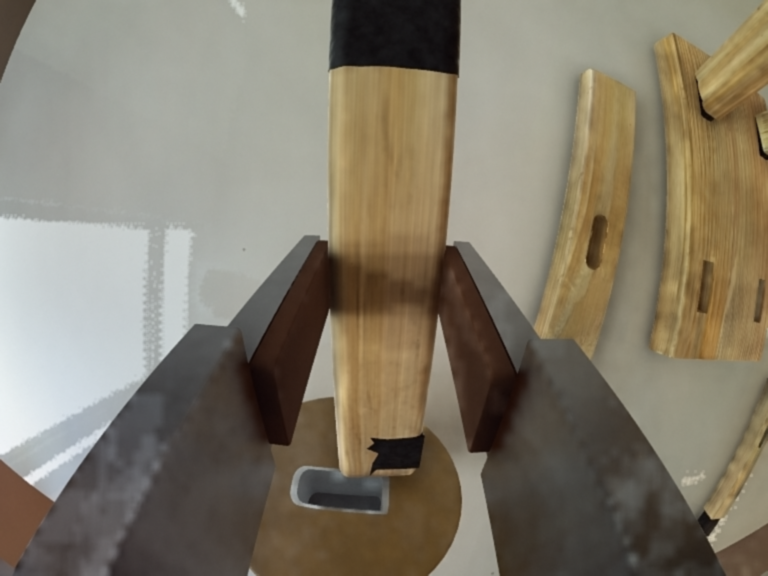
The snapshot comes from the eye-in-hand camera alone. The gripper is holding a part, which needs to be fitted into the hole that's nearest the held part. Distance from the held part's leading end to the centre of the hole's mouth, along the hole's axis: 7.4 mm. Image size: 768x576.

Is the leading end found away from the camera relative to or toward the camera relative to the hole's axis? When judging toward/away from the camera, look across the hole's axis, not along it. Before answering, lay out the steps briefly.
Leading end at (377,466), hole at (339,489)
Gap along the axis ≈ 7.4 mm
Pushed straight in, it lands at (377,475)
Its miss has a component of 12.4 px away from the camera
Scale that way ≈ 2.48 px/mm
Offset = 12.4 / 2.48 = 5.0 mm
Answer: away
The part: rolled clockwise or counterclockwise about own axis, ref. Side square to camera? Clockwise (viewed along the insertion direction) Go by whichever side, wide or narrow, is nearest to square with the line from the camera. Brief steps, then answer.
Across its leading end, its midline runs from (340,467) to (414,464)
Square to the camera, that would run from (340,464) to (415,467)
So it's rolled about 6° counterclockwise
Answer: counterclockwise
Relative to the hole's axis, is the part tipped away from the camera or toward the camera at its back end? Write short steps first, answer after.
Leading end at (377,466)
50 mm back along its center line: (382,346)
If it were straight, that would be at (382,371)
The difference has a component of 27.6 px away from the camera
At about 2.98 px/mm, that's 27.6 / 2.98 = 9.3 mm
Its back end leans asin(9.3 / 50) = 11° that way, so its leading end points toward the camera
Answer: away
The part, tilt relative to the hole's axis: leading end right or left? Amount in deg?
left, 1 degree
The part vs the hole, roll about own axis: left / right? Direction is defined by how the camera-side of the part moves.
right
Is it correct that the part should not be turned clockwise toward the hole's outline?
No
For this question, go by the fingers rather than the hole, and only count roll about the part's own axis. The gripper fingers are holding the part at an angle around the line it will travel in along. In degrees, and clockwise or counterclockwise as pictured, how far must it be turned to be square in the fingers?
6 degrees, clockwise
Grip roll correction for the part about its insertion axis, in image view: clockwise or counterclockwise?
clockwise
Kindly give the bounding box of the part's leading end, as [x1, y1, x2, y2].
[340, 453, 415, 479]
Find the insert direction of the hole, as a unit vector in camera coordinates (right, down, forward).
[-0.03, 0.82, 0.57]
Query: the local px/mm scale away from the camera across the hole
2.5
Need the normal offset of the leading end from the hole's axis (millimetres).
14.5 mm
